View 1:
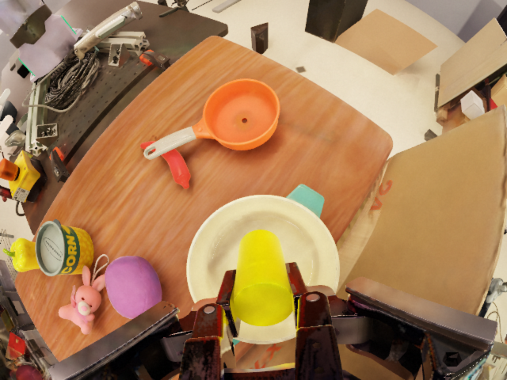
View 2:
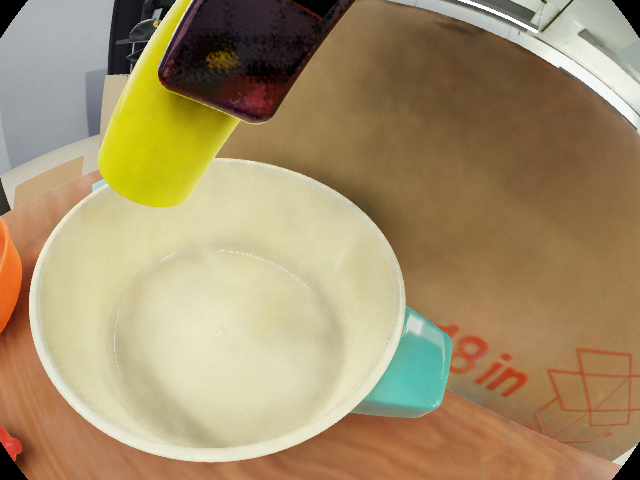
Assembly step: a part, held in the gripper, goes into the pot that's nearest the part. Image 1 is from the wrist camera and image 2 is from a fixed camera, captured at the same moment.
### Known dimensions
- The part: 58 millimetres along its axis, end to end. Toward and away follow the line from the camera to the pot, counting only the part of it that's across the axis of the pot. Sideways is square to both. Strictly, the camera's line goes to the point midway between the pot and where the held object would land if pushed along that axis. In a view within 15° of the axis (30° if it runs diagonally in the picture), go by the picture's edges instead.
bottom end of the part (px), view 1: (260, 248)
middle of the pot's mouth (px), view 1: (263, 271)
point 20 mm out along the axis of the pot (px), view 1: (263, 274)
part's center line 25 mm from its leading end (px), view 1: (261, 268)
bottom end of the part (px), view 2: (146, 169)
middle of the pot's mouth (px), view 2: (211, 234)
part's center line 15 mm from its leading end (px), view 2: (169, 123)
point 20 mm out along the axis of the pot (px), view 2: (211, 175)
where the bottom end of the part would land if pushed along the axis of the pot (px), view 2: (156, 232)
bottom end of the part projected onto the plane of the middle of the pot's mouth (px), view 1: (260, 248)

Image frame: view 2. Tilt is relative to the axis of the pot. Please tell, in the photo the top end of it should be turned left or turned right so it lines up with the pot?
left

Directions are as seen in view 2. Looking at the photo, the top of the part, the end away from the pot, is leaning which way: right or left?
right

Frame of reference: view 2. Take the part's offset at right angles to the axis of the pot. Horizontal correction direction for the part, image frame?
right
